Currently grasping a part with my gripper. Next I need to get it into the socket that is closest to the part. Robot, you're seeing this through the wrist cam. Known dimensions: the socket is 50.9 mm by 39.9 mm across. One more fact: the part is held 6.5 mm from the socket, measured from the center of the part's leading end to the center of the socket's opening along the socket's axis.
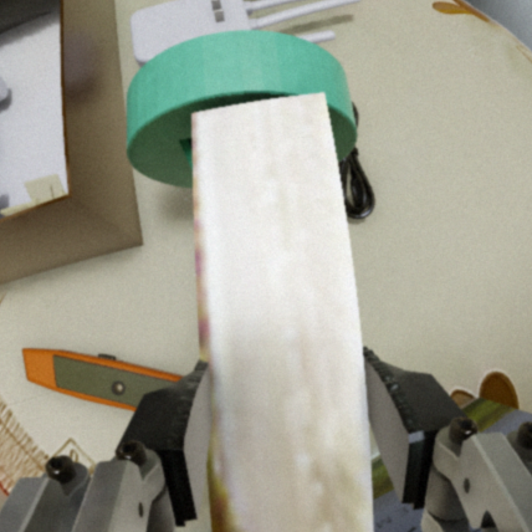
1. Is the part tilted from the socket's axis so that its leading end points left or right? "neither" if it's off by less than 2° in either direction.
neither

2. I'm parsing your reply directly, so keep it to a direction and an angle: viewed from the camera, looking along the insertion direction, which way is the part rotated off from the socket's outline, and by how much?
counterclockwise 8°

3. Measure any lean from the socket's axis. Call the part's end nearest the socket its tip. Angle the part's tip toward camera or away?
toward

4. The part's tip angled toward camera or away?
away

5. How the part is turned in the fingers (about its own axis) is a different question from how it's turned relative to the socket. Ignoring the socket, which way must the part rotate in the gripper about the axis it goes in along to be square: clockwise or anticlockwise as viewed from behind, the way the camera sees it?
clockwise

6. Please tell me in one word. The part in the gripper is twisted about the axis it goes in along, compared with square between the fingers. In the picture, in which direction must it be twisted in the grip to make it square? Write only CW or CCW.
CW

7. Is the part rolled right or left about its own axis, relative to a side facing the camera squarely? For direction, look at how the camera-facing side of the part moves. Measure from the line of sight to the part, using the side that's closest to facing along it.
left

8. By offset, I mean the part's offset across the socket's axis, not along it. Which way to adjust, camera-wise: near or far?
Far.

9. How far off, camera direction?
33.3 mm too close to the camera.

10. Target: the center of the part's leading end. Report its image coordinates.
(265, 129)

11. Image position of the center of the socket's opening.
(242, 151)

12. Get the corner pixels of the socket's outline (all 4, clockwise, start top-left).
(178, 139), (302, 127), (296, 164), (193, 173)

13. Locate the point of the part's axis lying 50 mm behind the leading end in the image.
(276, 250)

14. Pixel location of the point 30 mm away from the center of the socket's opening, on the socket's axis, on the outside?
(248, 213)

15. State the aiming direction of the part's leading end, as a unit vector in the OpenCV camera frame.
[-0.07, -0.99, 0.10]

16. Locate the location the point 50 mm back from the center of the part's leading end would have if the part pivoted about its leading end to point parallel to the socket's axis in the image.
(278, 256)

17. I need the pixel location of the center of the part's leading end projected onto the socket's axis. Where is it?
(244, 164)

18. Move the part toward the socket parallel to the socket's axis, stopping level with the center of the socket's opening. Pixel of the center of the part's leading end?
(263, 114)
